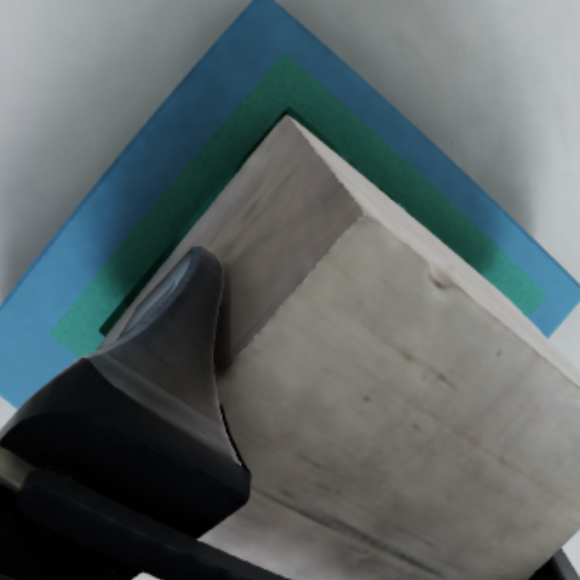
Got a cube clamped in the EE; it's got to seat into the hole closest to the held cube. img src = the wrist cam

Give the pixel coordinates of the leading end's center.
(305, 323)
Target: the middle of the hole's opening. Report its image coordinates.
(304, 316)
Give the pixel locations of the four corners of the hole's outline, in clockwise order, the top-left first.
(288, 105), (503, 298), (318, 499), (97, 330)
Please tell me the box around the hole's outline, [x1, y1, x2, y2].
[97, 105, 503, 499]
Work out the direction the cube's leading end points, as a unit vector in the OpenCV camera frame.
[-0.16, -0.32, 0.93]
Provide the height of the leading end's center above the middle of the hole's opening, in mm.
10 mm
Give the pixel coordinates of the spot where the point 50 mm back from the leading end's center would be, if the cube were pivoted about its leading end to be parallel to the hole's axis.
(330, 391)
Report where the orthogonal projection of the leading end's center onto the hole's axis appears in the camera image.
(308, 326)
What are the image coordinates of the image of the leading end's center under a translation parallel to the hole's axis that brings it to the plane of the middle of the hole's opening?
(302, 313)
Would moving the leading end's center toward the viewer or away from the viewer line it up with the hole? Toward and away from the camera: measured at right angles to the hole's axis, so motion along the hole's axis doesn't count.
away
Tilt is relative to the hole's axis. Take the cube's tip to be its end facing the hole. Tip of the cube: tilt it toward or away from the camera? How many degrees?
Away, 10.0°
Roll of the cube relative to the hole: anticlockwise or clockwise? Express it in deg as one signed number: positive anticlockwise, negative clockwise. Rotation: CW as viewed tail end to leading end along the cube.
2.0
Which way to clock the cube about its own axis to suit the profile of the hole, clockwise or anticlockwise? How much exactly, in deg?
clockwise, 2.0 degrees
